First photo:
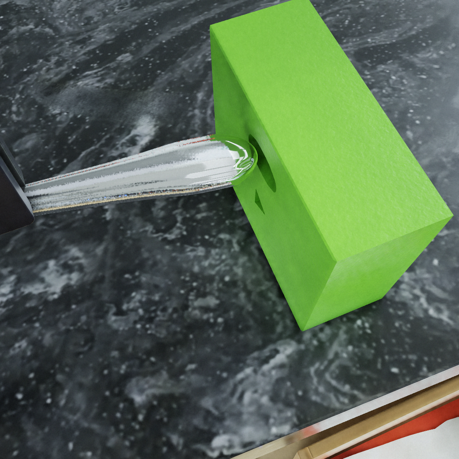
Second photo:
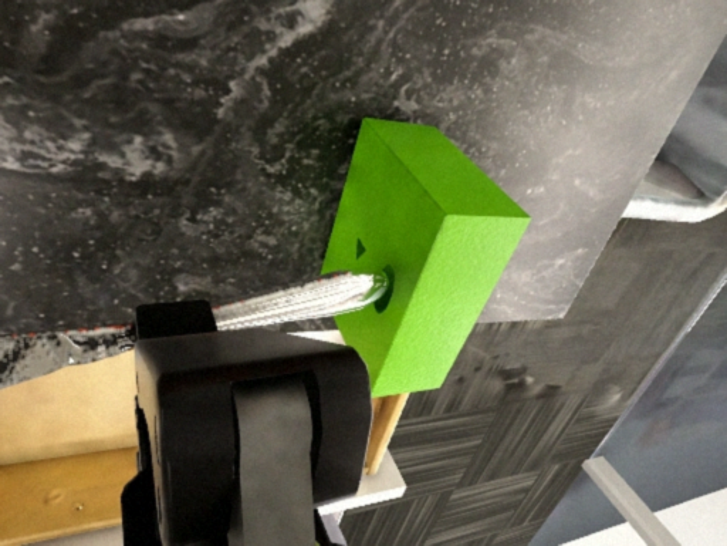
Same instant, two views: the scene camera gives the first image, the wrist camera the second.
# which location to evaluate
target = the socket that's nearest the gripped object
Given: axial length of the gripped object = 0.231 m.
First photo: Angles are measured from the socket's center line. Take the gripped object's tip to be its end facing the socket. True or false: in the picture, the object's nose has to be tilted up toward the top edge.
True

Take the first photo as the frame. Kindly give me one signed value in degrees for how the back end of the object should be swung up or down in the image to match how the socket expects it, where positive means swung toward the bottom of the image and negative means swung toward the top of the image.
+5.8°

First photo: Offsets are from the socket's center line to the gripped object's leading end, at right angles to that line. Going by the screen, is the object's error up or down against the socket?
The error is up on the screen.

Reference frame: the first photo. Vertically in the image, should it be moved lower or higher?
Lower

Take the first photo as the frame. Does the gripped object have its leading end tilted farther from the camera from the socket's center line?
yes

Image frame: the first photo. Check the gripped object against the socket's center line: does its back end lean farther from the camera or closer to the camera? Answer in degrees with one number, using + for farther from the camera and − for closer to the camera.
-9.0

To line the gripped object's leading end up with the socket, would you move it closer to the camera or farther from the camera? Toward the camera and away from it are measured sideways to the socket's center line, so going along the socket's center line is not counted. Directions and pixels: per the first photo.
closer

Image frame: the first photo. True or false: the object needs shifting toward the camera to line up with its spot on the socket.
True

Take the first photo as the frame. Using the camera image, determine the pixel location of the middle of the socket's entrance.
[262, 162]

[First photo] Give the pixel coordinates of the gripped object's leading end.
[256, 152]

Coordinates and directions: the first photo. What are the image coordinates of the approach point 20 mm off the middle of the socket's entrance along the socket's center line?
[209, 181]

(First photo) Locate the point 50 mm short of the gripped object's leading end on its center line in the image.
[119, 184]

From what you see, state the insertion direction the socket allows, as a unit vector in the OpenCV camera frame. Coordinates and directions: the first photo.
[0.93, -0.35, 0.15]

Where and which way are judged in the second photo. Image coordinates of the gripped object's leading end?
[386, 283]

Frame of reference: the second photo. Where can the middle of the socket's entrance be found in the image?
[383, 289]

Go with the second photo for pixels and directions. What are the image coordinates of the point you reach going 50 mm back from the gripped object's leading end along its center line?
[278, 302]

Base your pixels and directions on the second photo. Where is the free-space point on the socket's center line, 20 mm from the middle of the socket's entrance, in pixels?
[340, 291]

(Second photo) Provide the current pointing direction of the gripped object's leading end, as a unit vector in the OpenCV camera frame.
[0.81, -0.13, 0.57]

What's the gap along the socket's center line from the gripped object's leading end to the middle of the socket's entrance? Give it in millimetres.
0.5 mm

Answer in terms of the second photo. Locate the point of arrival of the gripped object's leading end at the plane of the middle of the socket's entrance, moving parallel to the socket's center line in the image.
[387, 283]

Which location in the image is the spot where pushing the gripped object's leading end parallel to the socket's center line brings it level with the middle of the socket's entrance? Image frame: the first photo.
[257, 152]
